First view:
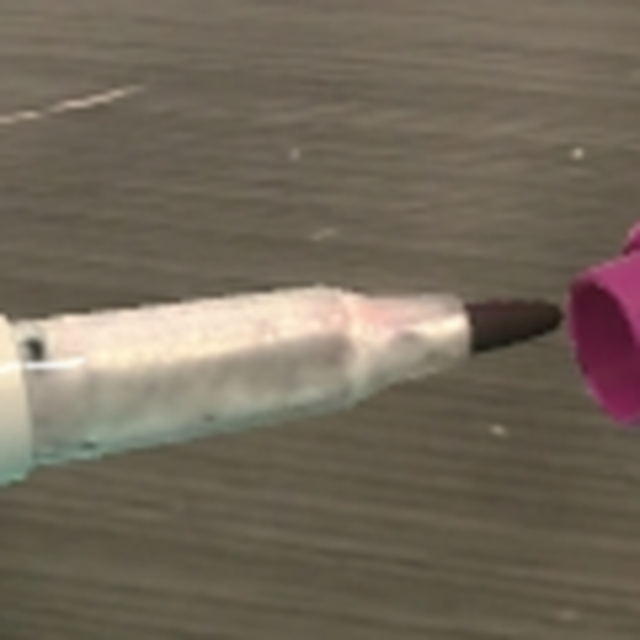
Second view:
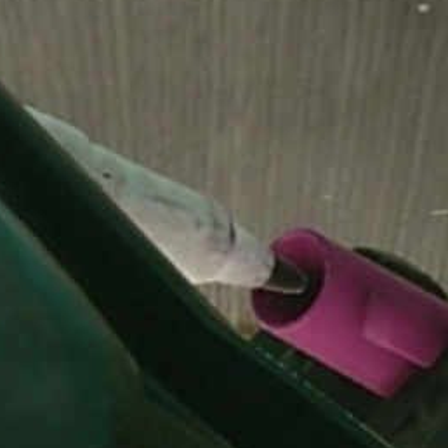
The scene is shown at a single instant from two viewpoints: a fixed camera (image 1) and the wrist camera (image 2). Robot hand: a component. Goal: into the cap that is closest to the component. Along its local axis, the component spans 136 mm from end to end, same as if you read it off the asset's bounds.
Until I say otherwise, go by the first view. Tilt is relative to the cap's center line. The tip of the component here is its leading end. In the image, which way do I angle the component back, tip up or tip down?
Tip up
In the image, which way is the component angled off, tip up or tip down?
Tip down
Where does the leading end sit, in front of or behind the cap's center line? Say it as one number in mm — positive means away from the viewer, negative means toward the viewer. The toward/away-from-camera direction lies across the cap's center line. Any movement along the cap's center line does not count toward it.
1.5
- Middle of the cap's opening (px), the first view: (606, 350)
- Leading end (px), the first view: (561, 314)
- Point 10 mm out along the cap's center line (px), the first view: (471, 398)
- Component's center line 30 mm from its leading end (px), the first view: (118, 380)
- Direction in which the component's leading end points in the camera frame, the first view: [0.93, -0.13, 0.34]
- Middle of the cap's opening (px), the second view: (289, 278)
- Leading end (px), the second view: (302, 283)
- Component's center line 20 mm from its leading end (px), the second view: (172, 230)
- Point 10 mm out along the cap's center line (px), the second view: (221, 240)
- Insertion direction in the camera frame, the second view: [0.71, 0.50, 0.49]
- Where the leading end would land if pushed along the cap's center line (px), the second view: (311, 289)
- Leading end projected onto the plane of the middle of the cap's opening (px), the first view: (580, 308)
